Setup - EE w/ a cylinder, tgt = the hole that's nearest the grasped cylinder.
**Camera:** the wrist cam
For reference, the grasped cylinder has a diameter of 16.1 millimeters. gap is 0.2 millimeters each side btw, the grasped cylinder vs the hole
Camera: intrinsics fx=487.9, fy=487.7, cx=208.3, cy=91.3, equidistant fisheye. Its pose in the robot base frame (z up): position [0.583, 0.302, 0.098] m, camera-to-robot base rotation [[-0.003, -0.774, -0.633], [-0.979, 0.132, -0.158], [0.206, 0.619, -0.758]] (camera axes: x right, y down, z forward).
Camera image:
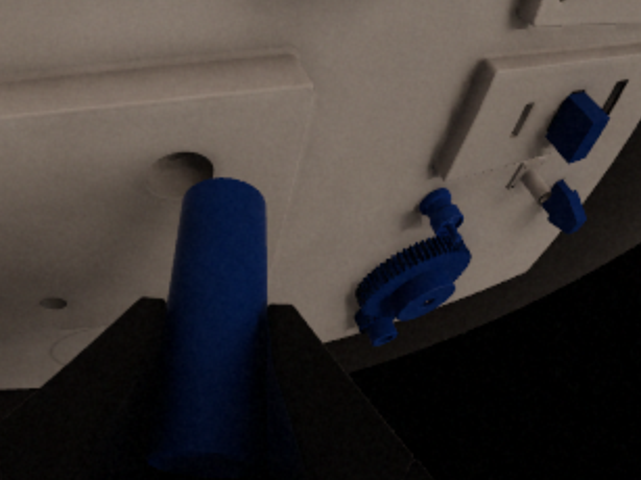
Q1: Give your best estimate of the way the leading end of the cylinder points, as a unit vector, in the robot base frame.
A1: [-0.09, -0.27, -0.96]

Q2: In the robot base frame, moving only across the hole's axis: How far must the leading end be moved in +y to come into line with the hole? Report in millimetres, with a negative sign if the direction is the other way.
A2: +6

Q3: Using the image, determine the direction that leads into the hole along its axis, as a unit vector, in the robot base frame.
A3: [0.00, 0.00, -1.00]

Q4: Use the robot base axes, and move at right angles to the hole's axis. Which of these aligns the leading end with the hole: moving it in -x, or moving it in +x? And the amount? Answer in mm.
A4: -x, 15 mm

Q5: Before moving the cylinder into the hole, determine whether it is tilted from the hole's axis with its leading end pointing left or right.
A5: Right

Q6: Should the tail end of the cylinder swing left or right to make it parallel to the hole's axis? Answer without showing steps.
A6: Right

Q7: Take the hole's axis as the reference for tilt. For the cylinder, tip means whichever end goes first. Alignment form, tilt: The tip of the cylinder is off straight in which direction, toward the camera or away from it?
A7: The tip is off straight by 7° away from the camera.

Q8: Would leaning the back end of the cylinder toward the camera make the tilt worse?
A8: Yes

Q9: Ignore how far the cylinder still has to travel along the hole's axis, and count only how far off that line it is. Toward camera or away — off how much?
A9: 15 mm toward the camera.

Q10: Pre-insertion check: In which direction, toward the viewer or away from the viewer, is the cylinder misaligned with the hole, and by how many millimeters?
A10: Toward the viewer, 15 mm

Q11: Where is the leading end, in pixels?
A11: [224, 205]

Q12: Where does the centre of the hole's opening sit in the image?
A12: [179, 176]

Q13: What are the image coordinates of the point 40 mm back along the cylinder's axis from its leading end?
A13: [209, 406]

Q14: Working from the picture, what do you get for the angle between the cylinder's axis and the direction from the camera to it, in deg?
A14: 48°

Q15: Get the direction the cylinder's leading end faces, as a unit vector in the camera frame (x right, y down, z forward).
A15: [0.07, -0.56, 0.82]

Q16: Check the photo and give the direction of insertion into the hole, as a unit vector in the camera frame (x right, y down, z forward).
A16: [-0.21, -0.62, 0.76]

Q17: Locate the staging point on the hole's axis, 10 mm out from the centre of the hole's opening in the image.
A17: [187, 208]

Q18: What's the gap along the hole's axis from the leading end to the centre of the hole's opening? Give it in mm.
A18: 22 mm

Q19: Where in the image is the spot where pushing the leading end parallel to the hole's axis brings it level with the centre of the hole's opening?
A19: [201, 127]

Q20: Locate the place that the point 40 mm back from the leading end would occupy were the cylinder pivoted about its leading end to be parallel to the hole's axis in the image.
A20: [284, 405]

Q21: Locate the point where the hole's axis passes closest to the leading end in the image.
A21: [197, 252]
